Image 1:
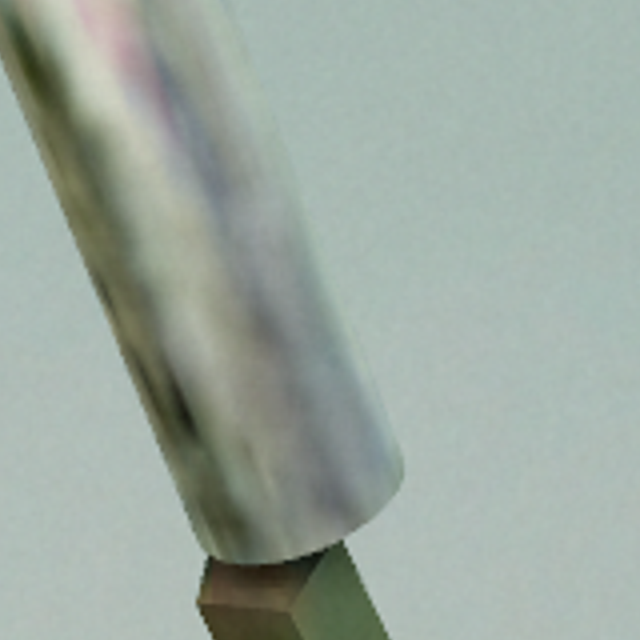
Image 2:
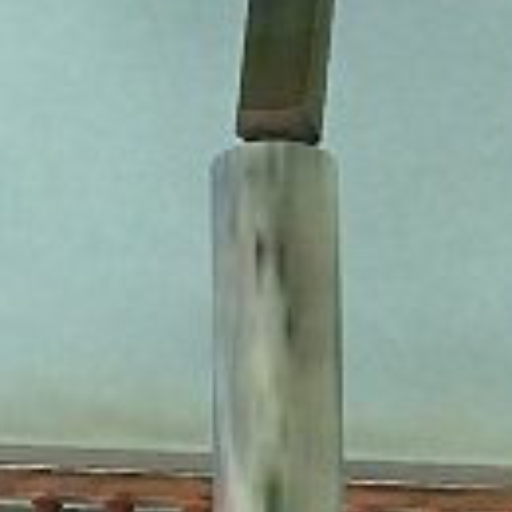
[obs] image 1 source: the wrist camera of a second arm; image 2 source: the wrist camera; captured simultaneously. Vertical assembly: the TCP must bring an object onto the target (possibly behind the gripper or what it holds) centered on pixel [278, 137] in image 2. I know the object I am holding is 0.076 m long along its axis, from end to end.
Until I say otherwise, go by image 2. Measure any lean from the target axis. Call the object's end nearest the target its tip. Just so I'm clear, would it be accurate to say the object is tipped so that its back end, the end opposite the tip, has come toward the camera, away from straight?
No
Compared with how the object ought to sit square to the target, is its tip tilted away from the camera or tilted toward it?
Toward it
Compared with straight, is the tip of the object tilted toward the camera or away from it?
The tip is tilted 6° toward the camera.
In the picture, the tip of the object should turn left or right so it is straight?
right
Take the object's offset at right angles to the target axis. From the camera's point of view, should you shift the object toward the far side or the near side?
The near side
